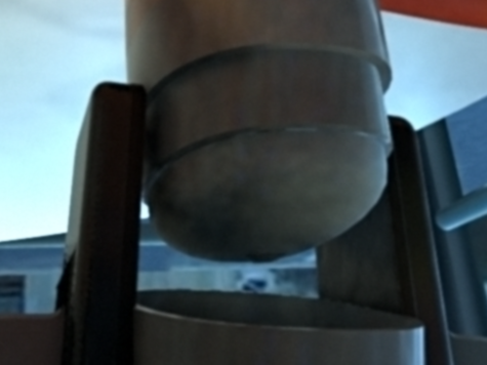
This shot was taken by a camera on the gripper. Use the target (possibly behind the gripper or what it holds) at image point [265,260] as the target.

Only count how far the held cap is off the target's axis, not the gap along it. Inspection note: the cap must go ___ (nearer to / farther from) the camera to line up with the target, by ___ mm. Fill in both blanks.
Farther from, 2 mm
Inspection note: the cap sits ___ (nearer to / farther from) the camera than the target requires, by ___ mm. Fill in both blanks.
Nearer to, 2 mm
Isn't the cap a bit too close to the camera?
Yes
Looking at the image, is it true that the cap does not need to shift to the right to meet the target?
No
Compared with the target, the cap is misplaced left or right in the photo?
Left
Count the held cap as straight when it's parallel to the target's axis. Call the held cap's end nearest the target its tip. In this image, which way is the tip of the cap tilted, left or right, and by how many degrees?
Right, 8 degrees
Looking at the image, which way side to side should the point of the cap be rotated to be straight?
Left
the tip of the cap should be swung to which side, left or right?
left
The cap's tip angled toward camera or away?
toward
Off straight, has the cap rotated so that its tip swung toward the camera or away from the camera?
Toward the camera
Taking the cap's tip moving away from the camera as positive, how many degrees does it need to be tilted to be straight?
10°
